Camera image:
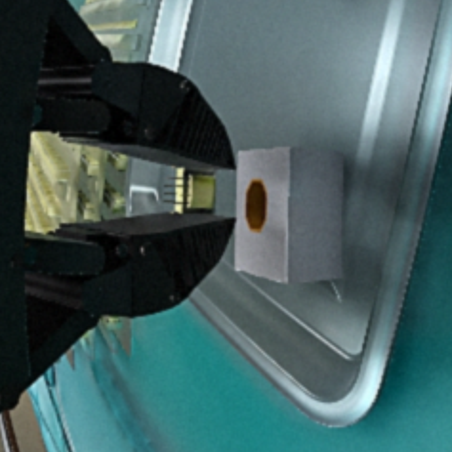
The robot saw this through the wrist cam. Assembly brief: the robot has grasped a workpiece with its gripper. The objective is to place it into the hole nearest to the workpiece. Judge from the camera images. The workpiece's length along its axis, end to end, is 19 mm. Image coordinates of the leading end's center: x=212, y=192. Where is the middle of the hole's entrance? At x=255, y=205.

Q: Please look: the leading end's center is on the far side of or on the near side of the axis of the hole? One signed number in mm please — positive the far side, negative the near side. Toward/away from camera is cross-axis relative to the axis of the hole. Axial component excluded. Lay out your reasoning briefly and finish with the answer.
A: Leading end at x=212, y=192, hole at x=255, y=205
Gap along the axis ≈ 20.1 mm
Pushed straight in, it lands at x=255, y=193
Its miss has a component of 0.8 px to the far side
Scale that way ≈ 1.28 px/mm
Offset = 0.8 / 1.28 = 0.6 mm
Answer: 0.6
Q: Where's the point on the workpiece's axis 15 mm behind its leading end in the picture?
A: x=177, y=190
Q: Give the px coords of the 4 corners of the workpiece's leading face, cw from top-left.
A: x=209, y=169, x=217, y=169, x=215, y=215, x=207, y=214
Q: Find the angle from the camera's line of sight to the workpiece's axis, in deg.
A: 62°
